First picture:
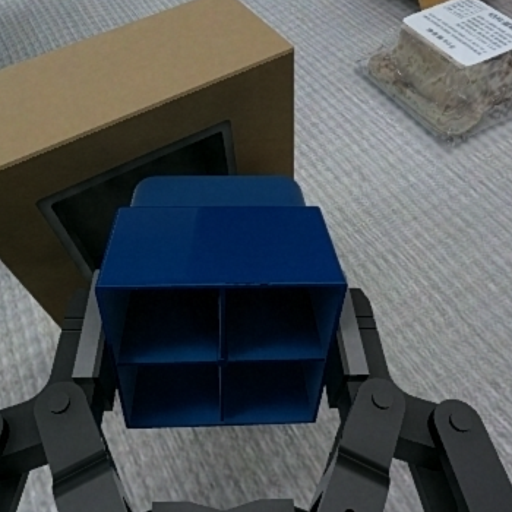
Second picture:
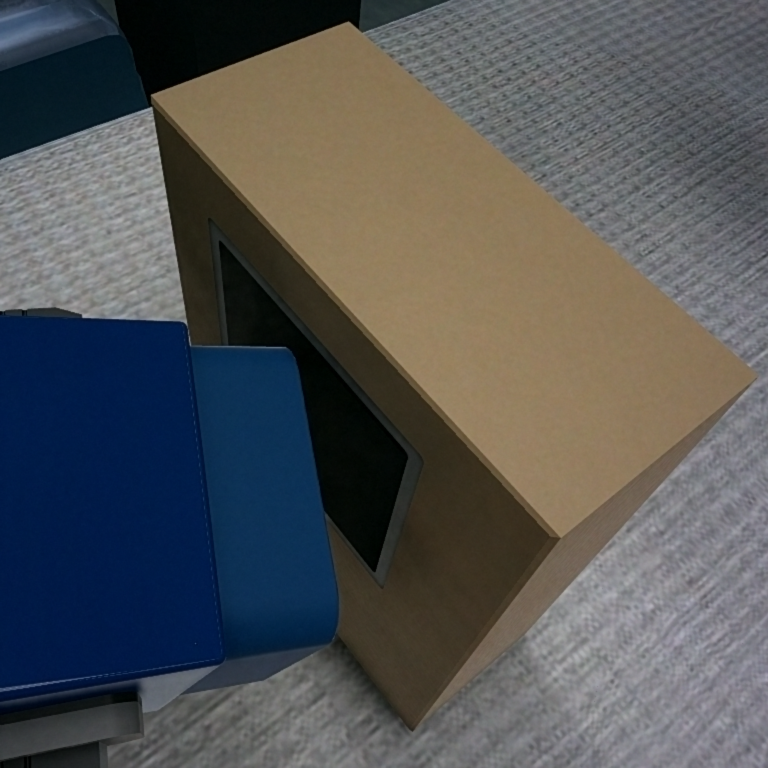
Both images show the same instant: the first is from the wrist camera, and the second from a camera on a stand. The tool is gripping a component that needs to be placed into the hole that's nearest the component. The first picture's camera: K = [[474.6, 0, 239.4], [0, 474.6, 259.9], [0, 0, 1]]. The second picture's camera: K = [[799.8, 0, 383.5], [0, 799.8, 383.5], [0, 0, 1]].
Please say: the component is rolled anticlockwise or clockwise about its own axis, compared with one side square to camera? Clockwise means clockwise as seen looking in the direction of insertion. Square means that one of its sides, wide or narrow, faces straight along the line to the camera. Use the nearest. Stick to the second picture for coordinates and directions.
Anticlockwise
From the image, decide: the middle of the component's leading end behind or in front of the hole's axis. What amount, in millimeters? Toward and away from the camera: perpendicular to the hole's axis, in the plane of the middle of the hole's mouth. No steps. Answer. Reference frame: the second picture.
In front, 3.7 mm
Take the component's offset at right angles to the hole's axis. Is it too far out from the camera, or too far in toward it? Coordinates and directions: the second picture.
Too far in toward the camera, 3.7 mm.
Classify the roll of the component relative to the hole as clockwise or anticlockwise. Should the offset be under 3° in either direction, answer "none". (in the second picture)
Clockwise
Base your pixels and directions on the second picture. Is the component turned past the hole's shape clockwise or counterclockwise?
clockwise
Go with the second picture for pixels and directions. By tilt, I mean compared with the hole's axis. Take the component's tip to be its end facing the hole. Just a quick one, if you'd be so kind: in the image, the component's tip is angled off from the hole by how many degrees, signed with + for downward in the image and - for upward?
+28.1°
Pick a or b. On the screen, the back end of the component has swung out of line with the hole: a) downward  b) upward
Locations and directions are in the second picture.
b
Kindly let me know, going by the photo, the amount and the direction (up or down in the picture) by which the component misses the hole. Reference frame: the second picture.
Down, 15.6 mm
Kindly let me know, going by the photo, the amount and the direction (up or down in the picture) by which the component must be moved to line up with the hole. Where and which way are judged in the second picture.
Up, 15.6 mm
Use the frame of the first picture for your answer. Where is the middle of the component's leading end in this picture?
[218, 244]
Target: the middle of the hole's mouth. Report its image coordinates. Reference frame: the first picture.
[160, 225]
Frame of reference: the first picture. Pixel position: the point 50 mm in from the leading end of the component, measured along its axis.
[221, 343]
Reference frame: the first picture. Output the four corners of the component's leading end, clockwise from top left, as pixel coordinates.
[131, 175], [304, 175], [289, 300], [147, 302]
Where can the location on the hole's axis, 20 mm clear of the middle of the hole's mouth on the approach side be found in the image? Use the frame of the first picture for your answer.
[181, 260]
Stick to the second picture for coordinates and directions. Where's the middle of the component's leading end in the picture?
[273, 521]
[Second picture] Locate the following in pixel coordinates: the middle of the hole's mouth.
[302, 419]
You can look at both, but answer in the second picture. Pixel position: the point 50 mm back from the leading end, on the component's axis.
[19, 541]
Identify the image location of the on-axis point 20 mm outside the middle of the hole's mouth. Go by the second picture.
[229, 464]
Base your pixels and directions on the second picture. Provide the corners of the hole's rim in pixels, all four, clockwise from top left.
[218, 237], [409, 454], [374, 574], [233, 396]
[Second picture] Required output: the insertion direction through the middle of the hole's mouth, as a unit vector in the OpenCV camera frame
[0.77, -0.48, 0.41]
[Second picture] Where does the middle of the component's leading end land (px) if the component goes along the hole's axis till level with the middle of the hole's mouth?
[343, 474]
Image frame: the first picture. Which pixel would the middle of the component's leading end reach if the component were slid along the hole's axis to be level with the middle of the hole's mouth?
[197, 212]
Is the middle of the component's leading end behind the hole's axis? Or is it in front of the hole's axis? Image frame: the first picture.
Behind
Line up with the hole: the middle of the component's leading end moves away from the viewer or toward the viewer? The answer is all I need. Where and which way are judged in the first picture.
Toward
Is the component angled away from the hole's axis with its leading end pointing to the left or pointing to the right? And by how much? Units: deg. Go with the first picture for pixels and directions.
Right, 20.0°
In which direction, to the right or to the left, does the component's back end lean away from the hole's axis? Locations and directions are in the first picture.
Left
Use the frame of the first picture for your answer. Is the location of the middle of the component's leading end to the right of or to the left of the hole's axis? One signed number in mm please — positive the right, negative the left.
15.2
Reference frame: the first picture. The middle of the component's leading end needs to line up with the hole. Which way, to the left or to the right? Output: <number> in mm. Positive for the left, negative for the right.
15.2
